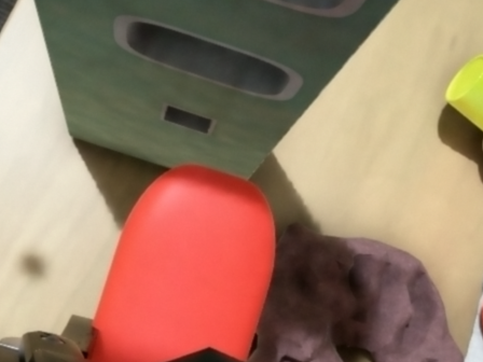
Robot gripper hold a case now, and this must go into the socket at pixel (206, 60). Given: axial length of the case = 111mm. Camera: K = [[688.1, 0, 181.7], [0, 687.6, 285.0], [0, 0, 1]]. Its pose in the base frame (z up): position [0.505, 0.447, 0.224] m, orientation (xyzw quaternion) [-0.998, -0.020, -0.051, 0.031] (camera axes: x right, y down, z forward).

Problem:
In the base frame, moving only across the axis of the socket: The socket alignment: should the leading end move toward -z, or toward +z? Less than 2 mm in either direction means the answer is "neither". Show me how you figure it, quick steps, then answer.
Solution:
Move to the right ≈ -11.1 mm, along [0.97, -0.25, 0.06]
Move further from the camera ≈ -13.6 mm, along [0.05, -0.01, -1.00]
z: -11.1 × 0.06 + -13.6 × -1.0 = 12.9 mm
=> +z
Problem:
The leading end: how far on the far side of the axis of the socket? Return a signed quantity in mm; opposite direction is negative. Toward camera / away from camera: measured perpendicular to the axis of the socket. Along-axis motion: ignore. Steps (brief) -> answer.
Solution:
Leading end at (221, 172), socket at (206, 60)
Gap along the axis ≈ 20.2 mm
Pushed straight in, it lands at (244, 95)
Its miss has a component of 22.3 px further from the camera
Scale that way ≈ 1.64 px/mm
Offset = 22.3 / 1.64 = 13.6 mm
=> +13.6
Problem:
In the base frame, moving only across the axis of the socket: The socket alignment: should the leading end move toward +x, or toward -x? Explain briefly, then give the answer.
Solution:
Move to the right ≈ -11.1 mm, along [0.97, -0.25, 0.06]
Move further from the camera ≈ -13.6 mm, along [0.05, -0.01, -1.00]
x: -11.1 × 0.97 + -13.6 × 0.05 = -11.4 mm
=> -x
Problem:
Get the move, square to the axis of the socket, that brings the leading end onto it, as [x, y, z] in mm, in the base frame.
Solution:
[-11.4, 3.0, 12.9]
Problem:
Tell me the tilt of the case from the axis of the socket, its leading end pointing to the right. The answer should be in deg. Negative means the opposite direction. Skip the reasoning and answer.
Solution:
0
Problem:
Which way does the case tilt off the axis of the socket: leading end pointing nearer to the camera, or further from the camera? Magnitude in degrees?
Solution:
13° nearer
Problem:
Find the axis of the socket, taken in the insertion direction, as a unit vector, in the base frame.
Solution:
[0.25, 0.97, 0.00]
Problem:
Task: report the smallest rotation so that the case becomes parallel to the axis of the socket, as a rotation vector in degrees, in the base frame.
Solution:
[-13, 3, -1]
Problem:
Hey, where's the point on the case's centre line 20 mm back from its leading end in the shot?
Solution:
(197, 249)
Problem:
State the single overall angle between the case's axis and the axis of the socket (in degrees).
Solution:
13
